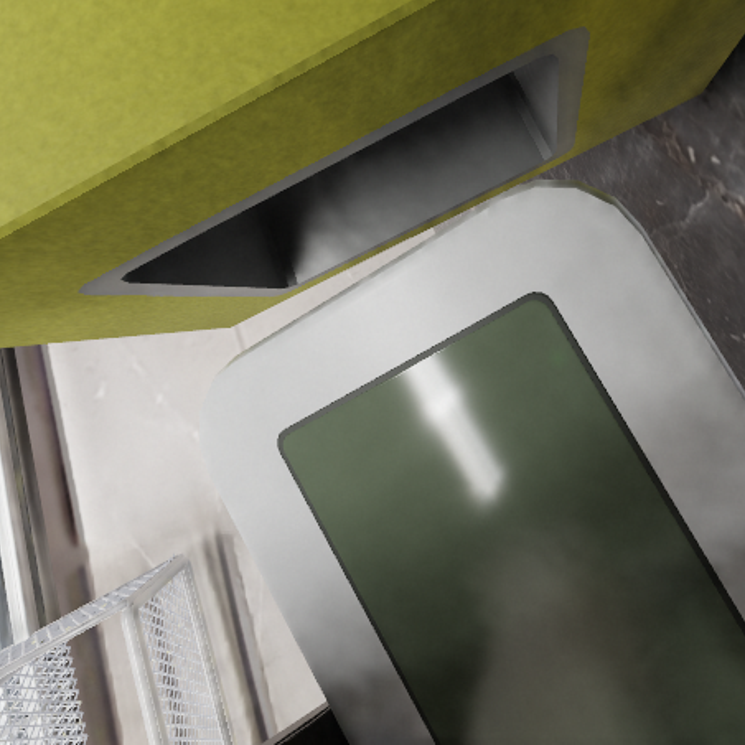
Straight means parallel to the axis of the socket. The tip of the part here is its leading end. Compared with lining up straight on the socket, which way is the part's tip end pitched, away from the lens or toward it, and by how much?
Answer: Toward the lens, 8.9°
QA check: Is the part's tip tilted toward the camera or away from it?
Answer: The tip is tilted 8.9° toward the camera.
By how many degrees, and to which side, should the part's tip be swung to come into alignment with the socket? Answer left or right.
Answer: 7.2 degrees, right
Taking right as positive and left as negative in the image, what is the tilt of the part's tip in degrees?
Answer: -7.2°
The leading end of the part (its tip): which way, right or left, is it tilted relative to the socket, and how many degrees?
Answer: Left, 7.2°
